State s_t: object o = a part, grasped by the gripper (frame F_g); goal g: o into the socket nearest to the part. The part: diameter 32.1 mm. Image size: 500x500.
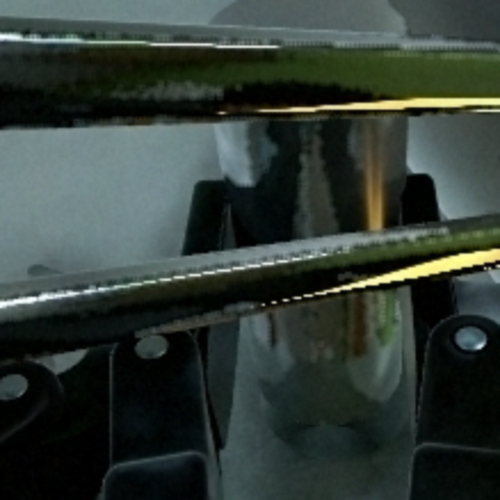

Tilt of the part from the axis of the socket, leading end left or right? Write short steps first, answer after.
Leading end at (328, 366)
50 mm back along its center line: (316, 189)
If it were straight, that would be at (337, 189)
The difference has a component of 21.2 px left
At about 5.58 px/mm, that's 21.2 / 5.58 = 3.8 mm
Its back end leans asin(3.8 / 50) = 4° that way, so its leading end points right
Answer: Right

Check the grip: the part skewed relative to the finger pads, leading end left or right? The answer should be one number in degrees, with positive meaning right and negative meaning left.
0

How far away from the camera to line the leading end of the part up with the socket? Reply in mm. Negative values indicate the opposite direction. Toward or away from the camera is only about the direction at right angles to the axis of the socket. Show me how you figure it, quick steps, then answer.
Leading end at (328, 366), socket at (335, 395)
Gap along the axis ≈ 5.1 mm
Pushed straight in, it lands at (327, 381)
Its miss has a component of 13.6 px away from the camera
Scale that way ≈ 3.58 px/mm
Offset = 13.6 / 3.58 = 3.8 mm
Answer: -3.8
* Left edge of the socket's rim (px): (260, 391)
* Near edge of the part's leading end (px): (324, 427)
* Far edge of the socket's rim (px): (338, 338)
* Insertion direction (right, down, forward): [-0.04, 0.71, 0.70]
